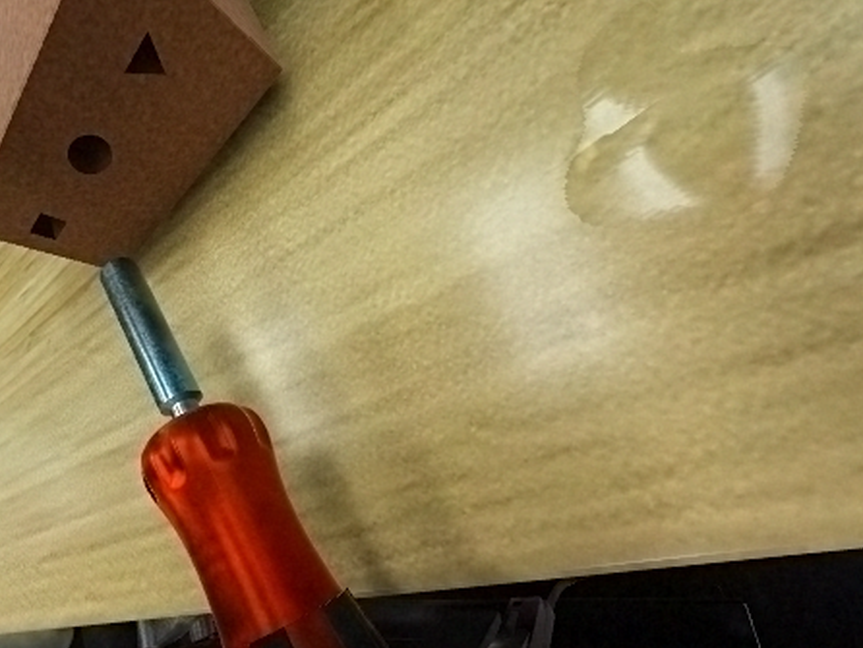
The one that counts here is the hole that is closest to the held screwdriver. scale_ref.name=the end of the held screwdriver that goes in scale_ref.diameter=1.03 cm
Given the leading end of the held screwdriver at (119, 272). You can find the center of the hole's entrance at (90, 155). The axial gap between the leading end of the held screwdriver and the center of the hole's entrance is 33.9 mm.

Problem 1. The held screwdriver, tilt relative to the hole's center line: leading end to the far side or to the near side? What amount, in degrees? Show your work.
Leading end at (119, 272)
50 mm back along its center line: (199, 441)
If it were straight, that would be at (180, 455)
The difference has a component of 5.1 px to the near side
At about 1.14 px/mm, that's 5.1 / 1.14 = 4.5 mm
Its rear end leans asin(4.5 / 50) = 5° that way, so its leading end points to the far side
Answer: far side, 5°

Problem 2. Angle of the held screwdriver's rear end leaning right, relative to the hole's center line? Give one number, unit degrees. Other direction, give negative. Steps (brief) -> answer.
Leading end at (119, 272)
50 mm back along its center line: (199, 441)
If it were straight, that would be at (180, 455)
The difference has a component of 22.7 px right
At about 4.57 px/mm, that's 22.7 / 4.57 = 5.0 mm
Its rear end leans asin(5.0 / 50) = 6° that way, so its leading end points left
Answer: 6

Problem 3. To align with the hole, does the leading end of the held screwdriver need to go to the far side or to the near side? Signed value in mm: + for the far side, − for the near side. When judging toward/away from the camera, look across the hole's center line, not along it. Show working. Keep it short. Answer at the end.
Leading end at (119, 272), hole at (90, 155)
Gap along the axis ≈ 33.9 mm
Pushed straight in, it lands at (84, 168)
Its miss has a component of 11.0 px to the far side
Scale that way ≈ 3.41 px/mm
Offset = 11.0 / 3.41 = 3.2 mm
Answer: -3.2

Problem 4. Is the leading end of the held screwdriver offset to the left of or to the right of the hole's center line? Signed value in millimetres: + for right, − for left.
-2.4
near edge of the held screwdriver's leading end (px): (113, 257)
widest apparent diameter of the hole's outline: 45 px
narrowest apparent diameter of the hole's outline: 39 px
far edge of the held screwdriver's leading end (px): (124, 285)
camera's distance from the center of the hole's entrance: 14.4 cm
